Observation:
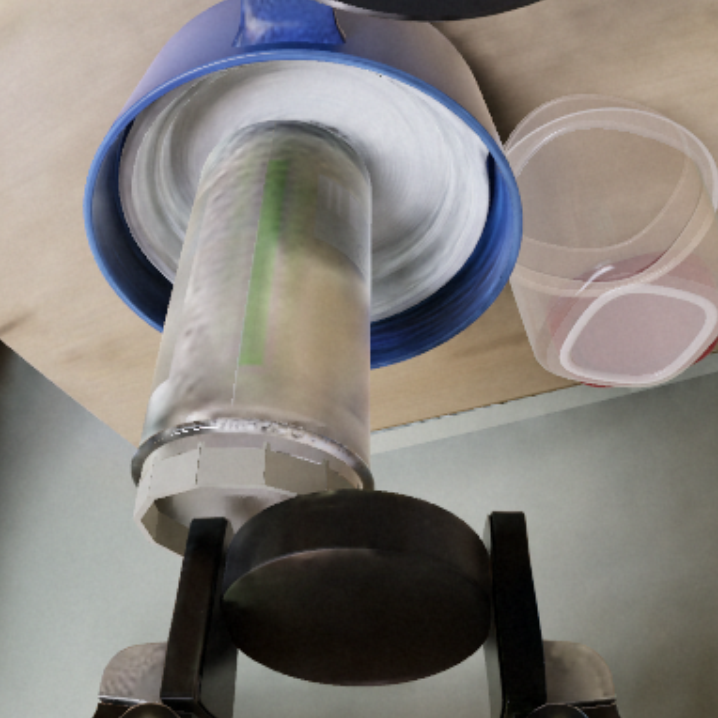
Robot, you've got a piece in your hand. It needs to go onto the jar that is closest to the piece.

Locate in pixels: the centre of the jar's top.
(246, 534)

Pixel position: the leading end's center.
(357, 574)

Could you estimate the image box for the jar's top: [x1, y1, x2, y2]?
[135, 483, 360, 573]

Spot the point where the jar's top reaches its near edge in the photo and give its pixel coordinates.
(240, 483)

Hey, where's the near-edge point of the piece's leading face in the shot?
(372, 488)

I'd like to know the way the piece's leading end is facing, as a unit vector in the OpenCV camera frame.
[0.02, -0.65, 0.76]

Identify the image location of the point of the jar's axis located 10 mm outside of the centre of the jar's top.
(242, 584)

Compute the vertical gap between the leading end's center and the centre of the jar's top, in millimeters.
6

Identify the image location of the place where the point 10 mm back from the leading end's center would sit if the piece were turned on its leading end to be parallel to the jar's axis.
(357, 624)

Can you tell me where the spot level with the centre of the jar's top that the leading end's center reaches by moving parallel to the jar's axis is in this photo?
(358, 543)

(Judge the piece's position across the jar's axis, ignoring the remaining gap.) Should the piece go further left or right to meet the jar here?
left

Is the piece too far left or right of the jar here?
right

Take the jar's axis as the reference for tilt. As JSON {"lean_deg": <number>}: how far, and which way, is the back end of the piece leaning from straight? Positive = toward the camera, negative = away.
{"lean_deg": 14}

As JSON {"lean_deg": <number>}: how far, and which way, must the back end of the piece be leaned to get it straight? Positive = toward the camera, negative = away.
{"lean_deg": -14}

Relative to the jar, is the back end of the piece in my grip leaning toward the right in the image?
No

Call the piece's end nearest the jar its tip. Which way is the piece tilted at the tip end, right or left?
Right
